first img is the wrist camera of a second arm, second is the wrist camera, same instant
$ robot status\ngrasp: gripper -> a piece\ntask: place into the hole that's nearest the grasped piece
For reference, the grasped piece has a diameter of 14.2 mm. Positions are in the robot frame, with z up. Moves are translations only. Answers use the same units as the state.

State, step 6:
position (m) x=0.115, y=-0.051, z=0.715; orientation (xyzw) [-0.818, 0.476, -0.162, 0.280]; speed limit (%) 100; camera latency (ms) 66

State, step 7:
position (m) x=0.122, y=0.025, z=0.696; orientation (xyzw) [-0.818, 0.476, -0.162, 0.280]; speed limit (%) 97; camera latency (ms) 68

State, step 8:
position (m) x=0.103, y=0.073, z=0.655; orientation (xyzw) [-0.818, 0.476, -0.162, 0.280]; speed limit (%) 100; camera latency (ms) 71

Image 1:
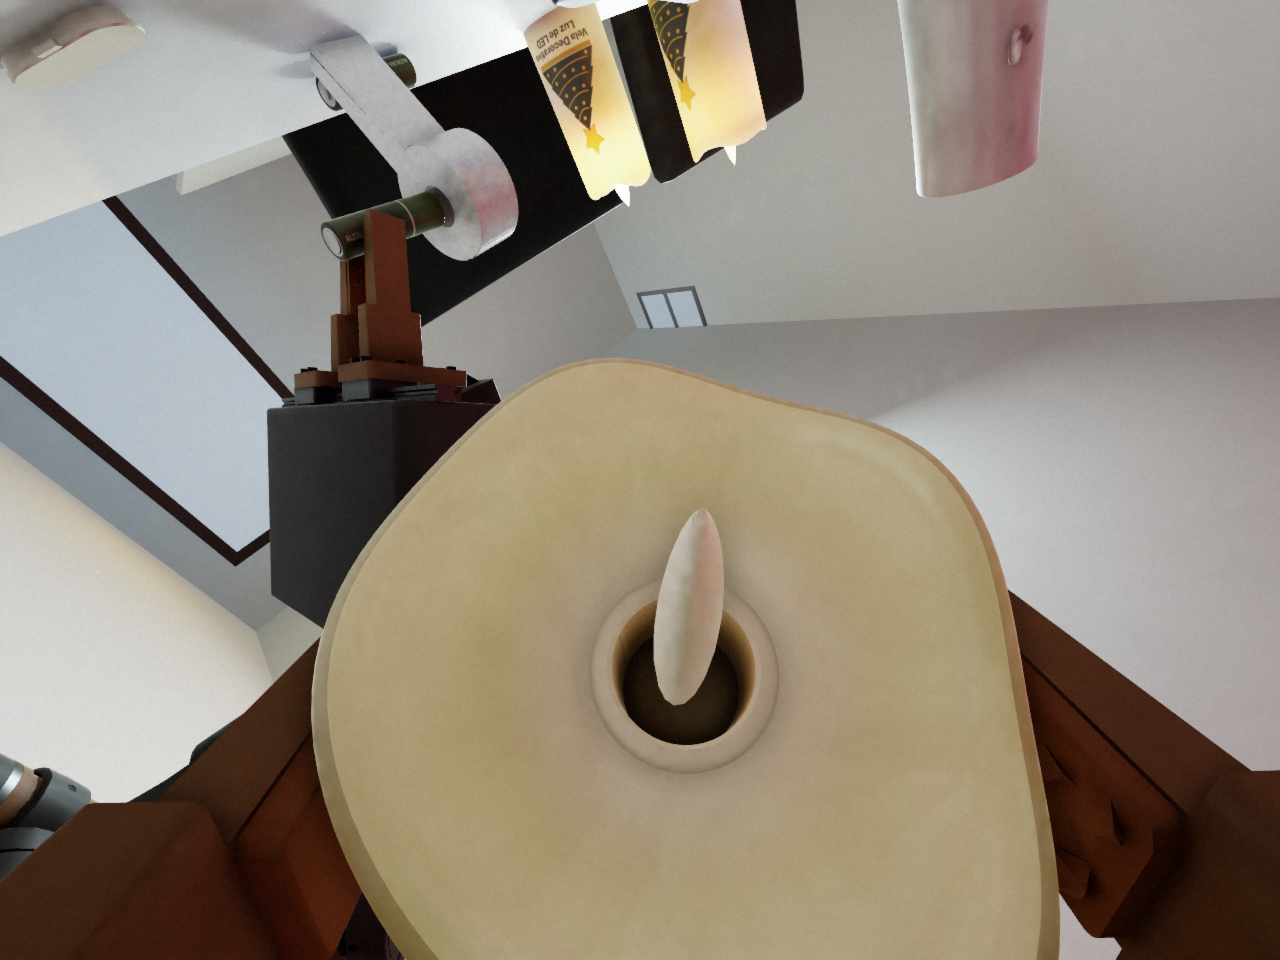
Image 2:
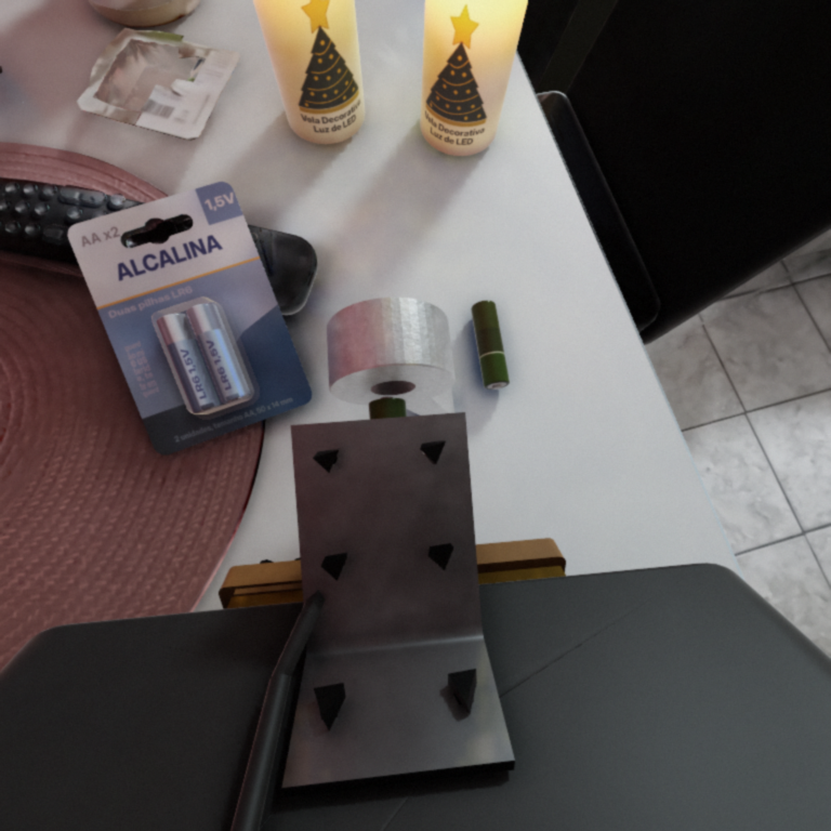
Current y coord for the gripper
0.073 m
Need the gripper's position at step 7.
x=0.122, y=0.025, z=0.696
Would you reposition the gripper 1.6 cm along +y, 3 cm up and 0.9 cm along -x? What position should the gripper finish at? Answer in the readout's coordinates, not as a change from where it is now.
x=0.094, y=0.089, z=0.685
